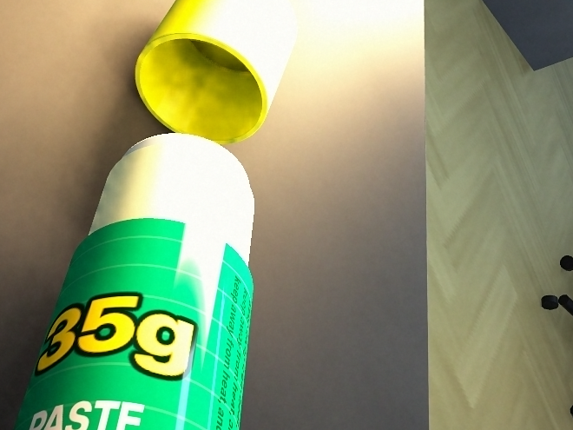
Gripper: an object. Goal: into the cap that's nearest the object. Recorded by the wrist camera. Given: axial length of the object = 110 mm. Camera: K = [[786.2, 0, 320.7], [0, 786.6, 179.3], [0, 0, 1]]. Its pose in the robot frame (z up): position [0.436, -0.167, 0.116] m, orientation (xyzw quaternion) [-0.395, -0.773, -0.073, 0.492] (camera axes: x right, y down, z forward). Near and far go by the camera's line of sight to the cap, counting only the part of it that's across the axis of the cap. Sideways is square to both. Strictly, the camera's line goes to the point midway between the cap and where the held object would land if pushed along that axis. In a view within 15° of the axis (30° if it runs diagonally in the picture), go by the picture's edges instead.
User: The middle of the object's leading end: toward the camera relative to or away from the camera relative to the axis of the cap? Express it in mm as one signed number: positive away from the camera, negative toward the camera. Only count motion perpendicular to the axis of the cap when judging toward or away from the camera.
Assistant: -5.6

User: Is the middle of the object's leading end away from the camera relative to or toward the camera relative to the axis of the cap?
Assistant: toward

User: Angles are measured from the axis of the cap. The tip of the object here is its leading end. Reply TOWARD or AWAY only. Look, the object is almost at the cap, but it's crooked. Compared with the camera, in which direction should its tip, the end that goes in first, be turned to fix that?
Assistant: TOWARD

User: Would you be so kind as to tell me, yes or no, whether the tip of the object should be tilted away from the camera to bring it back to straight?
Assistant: No

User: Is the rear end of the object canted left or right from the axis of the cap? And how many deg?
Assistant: 9° right

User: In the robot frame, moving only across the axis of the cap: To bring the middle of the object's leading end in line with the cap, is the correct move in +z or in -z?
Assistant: -z

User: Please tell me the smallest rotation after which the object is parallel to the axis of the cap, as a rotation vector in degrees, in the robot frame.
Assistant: [0, 11, -3]

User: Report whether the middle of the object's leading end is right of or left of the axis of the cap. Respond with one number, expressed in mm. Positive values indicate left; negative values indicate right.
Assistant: -5.1

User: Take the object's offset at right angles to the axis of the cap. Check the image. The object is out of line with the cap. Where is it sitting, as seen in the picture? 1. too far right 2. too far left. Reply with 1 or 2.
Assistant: 1

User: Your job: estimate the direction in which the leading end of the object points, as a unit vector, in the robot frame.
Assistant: [-0.98, -0.06, -0.19]

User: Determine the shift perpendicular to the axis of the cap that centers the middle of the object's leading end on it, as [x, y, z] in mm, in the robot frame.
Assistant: [0.0, -1.5, -7.5]
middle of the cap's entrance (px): (200, 92)
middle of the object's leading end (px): (183, 183)
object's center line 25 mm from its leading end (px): (162, 285)
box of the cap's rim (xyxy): [140, 38, 261, 140]
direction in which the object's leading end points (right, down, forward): [0.01, -0.66, 0.75]
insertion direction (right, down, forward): [0.21, -0.68, 0.70]
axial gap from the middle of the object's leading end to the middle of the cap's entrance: 30.4 mm
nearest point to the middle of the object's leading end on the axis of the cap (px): (150, 189)
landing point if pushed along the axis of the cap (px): (230, 86)
